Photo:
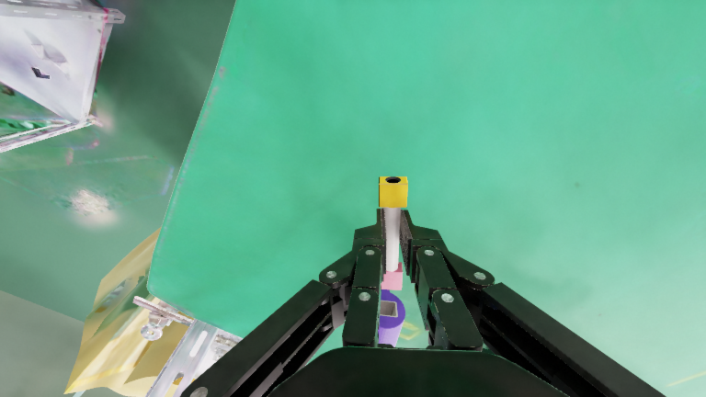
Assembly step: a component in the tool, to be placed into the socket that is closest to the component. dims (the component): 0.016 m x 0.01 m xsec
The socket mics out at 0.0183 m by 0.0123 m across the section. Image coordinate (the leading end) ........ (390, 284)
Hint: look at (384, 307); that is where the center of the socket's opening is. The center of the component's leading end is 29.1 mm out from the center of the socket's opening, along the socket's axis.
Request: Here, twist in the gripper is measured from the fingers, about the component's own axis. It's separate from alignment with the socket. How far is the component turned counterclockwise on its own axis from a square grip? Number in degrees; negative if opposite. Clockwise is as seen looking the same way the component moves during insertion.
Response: -2

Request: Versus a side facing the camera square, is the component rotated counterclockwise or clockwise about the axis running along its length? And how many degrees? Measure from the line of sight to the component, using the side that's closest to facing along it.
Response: 2° counterclockwise

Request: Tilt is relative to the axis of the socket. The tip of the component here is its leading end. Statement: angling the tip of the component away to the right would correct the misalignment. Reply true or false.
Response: false

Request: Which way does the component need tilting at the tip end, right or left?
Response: Left

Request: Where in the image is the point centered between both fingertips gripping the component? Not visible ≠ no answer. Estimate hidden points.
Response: (391, 221)

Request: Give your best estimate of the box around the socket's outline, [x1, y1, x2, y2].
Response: [372, 299, 396, 316]

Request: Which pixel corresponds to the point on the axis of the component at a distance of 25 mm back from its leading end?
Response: (390, 258)

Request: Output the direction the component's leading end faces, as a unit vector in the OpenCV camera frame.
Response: [0.05, 0.87, 0.49]

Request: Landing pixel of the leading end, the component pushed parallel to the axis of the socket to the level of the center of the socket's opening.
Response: (383, 310)

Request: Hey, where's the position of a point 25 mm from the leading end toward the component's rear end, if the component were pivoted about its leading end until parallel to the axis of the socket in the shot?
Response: (396, 259)
